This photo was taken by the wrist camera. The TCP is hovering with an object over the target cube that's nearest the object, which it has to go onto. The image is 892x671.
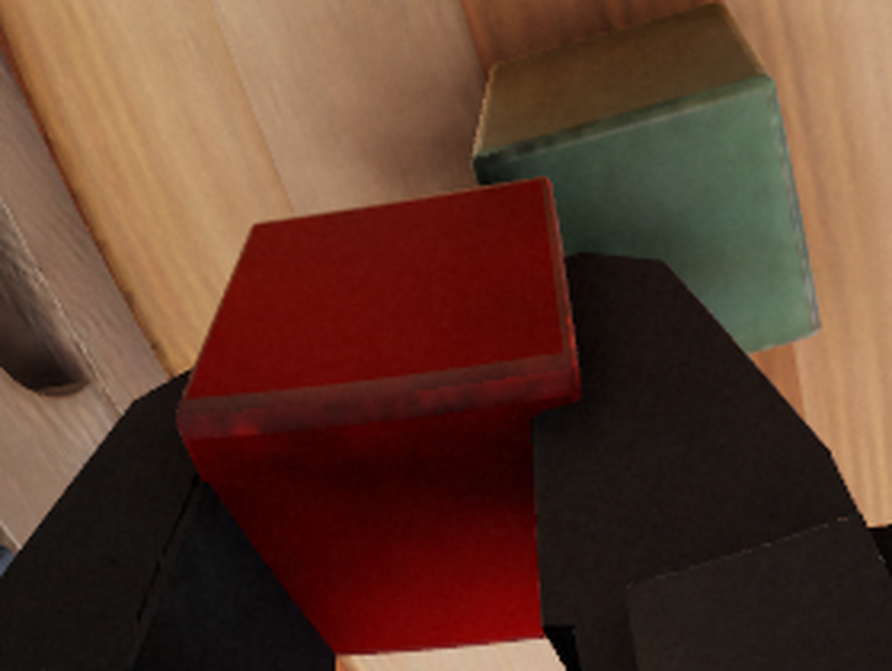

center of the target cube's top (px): x=658, y=257
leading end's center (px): x=431, y=325
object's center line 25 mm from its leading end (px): x=416, y=507
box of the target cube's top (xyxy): [464, 74, 827, 407]
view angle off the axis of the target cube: 31°
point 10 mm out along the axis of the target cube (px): x=668, y=314
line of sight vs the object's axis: 35°
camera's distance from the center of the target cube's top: 9.4 cm
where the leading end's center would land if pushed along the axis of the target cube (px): x=434, y=311
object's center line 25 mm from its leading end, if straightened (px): x=393, y=504
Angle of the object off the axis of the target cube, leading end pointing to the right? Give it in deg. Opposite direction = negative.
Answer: -4
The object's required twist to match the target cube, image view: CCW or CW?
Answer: CCW
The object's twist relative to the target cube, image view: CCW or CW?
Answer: CW
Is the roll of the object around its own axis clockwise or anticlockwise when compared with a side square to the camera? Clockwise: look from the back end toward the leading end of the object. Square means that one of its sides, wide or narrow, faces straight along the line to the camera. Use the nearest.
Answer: anticlockwise
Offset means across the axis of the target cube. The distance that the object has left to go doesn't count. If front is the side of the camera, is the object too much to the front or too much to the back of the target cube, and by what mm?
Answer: Too much to the back, 7 mm.
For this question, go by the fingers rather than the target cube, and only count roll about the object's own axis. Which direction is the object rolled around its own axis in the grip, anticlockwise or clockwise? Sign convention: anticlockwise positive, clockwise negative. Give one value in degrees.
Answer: -8
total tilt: 4°
